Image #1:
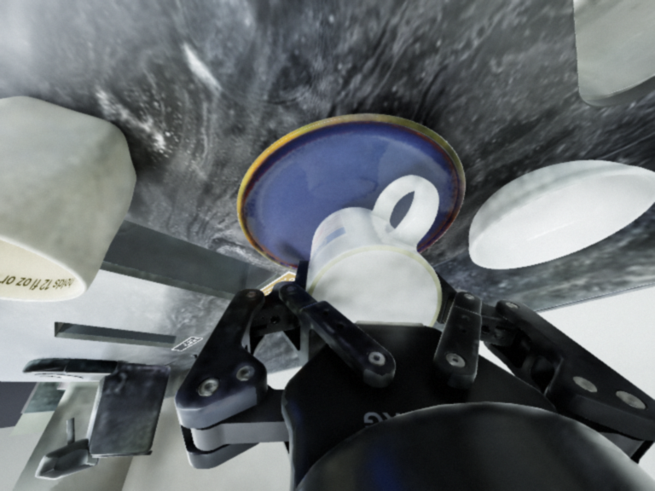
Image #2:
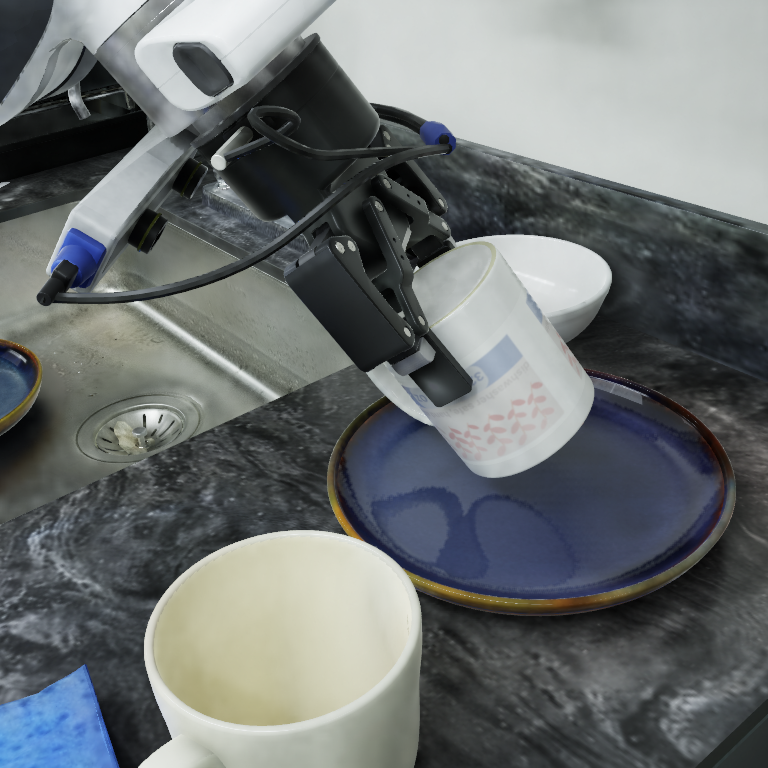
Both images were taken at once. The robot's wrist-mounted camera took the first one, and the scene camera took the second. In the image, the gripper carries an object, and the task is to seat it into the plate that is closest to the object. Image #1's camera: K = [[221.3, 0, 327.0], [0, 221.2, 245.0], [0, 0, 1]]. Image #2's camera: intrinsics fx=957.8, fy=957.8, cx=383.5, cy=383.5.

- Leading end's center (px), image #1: (353, 247)
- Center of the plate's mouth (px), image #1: (349, 227)
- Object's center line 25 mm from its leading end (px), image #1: (356, 258)
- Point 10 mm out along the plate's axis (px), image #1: (350, 235)
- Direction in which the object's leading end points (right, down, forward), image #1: [-0.02, -0.37, 0.93]
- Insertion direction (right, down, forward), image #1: [-0.06, -0.81, 0.59]
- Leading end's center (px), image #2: (528, 423)
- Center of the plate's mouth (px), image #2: (525, 461)
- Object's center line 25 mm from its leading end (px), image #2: (504, 390)
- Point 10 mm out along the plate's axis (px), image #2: (525, 447)
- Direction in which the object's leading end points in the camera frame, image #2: [0.59, 0.71, 0.39]
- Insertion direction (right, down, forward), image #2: [0.07, 0.85, 0.52]
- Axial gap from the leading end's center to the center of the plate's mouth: 24.8 mm
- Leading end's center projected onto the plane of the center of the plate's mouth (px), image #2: (528, 460)
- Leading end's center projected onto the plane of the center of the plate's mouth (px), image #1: (350, 228)
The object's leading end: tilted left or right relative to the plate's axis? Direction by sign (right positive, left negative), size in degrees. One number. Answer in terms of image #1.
-4
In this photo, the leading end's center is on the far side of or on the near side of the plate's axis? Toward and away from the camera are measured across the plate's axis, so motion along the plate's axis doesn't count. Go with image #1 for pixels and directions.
Far side
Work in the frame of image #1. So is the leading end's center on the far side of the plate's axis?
Yes
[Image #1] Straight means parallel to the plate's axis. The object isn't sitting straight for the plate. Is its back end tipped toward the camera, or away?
Toward
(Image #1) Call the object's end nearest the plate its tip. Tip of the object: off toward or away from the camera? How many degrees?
Away, 32°
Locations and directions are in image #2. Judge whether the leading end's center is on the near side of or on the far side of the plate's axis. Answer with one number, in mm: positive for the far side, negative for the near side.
1.3
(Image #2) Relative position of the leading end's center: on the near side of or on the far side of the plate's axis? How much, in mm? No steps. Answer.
1.3 mm to the far side
